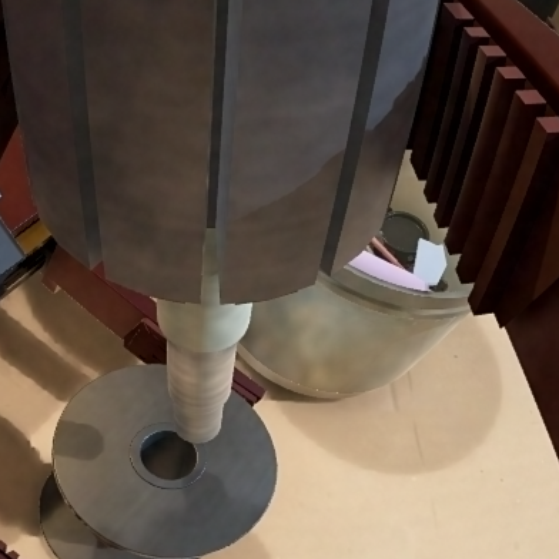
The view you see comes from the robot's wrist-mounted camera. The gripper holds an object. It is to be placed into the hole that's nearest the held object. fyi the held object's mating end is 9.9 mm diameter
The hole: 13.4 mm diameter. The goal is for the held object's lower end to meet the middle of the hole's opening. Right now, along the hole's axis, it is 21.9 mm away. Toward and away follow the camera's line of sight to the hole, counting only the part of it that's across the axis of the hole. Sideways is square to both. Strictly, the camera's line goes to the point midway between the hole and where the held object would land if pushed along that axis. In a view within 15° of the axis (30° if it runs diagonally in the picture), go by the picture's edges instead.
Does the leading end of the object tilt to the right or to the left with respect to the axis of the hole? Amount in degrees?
12 degrees right

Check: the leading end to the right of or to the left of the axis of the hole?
right

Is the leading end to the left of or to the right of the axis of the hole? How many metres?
0.0016 m right
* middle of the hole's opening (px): x=168, y=454
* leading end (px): x=197, y=425
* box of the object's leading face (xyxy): [173, 406, 220, 444]
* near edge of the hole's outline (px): x=154, y=475
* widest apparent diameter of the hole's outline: 57 px
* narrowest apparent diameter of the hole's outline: 48 px
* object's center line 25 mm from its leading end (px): x=200, y=372
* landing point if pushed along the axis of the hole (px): x=175, y=457
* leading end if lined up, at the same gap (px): x=190, y=422
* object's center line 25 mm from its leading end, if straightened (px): x=230, y=375
